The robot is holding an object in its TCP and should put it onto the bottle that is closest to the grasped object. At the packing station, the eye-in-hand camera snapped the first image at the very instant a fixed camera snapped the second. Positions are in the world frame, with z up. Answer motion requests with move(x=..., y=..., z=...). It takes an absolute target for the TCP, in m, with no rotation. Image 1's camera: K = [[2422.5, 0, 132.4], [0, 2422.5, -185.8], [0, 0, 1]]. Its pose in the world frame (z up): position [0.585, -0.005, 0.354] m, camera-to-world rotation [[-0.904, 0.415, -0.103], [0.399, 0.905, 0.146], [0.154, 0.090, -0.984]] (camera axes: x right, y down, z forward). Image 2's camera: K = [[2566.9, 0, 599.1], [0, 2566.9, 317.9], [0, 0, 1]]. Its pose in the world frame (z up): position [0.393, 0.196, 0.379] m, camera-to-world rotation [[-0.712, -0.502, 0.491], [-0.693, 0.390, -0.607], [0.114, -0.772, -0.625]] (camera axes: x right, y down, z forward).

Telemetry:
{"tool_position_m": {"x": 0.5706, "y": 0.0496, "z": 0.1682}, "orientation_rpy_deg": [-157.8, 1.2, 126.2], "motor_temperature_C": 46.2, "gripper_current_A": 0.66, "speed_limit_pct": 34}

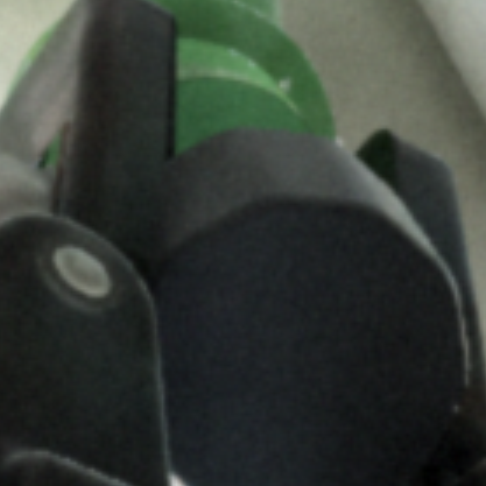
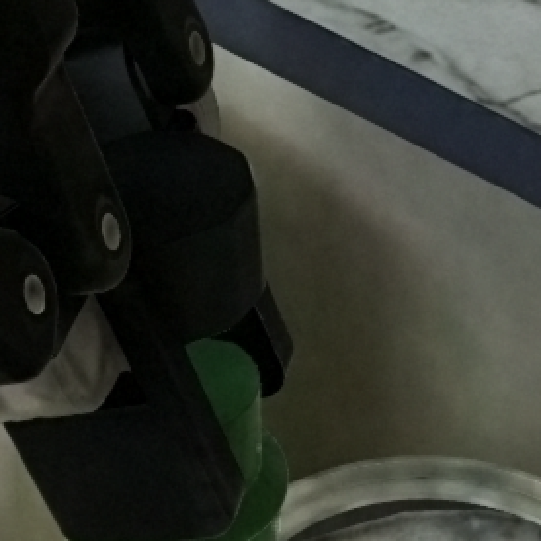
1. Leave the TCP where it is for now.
move(x=0.5706, y=0.0496, z=0.1682)
